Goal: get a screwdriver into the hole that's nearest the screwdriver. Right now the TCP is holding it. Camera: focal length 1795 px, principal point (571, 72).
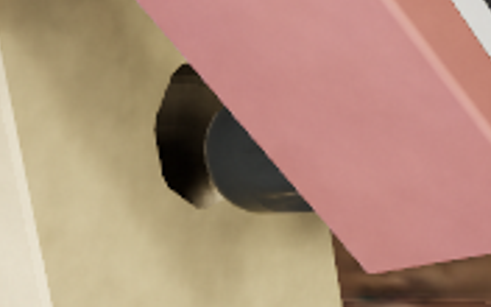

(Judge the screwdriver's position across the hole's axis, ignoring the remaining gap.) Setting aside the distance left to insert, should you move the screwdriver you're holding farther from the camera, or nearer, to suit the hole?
Nearer
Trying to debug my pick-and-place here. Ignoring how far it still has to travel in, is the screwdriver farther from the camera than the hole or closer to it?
Farther
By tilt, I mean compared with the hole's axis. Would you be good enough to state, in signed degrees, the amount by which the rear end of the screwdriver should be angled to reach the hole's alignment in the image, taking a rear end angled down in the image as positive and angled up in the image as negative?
+11°
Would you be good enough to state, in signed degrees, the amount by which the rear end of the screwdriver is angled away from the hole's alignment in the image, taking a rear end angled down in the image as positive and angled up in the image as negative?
-11°
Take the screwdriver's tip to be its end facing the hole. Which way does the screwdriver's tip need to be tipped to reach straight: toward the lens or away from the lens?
Toward the lens, by 8°.
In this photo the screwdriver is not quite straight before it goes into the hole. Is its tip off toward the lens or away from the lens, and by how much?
Away from the lens, 8°
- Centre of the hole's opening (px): (208, 130)
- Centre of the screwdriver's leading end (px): (238, 157)
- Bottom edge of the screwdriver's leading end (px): (242, 214)
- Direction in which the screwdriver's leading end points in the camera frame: [-0.79, 0.18, 0.59]
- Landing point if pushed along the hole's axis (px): (218, 156)
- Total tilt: 14°
